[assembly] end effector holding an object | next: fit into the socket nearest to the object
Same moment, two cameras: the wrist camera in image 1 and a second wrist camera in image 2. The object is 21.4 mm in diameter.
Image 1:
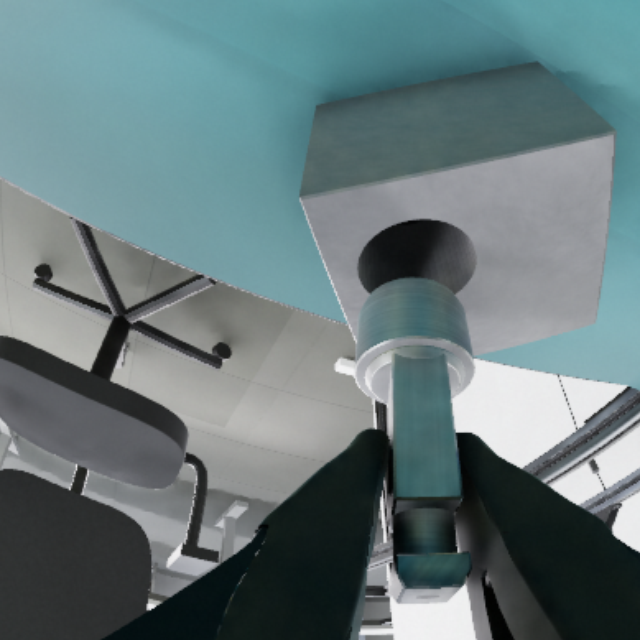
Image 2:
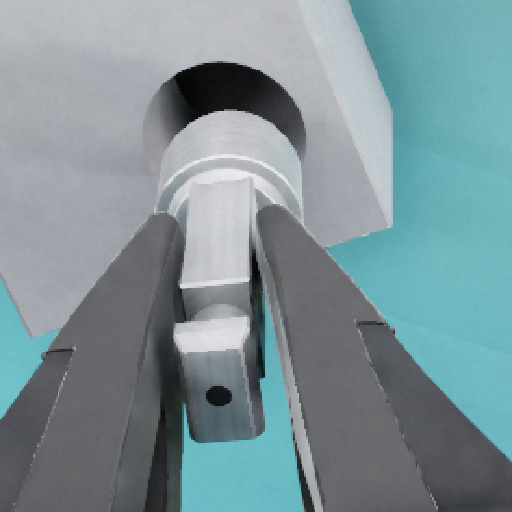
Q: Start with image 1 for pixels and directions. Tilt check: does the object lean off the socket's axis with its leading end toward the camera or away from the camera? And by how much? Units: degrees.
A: Away, 4 degrees
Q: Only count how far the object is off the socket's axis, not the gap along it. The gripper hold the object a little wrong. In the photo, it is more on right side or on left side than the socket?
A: Left side
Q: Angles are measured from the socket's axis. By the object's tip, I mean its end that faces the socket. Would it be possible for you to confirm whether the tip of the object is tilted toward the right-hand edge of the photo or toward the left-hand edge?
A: It is tilted toward the right-hand edge.
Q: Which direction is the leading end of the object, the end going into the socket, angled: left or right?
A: right
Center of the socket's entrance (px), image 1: [417, 267]
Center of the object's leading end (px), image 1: [411, 312]
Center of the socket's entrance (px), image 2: [223, 139]
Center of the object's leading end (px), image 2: [231, 167]
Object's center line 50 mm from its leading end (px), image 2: [220, 364]
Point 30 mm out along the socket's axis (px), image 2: [199, 225]
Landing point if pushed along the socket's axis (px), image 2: [240, 133]
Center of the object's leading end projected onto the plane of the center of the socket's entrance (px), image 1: [405, 270]
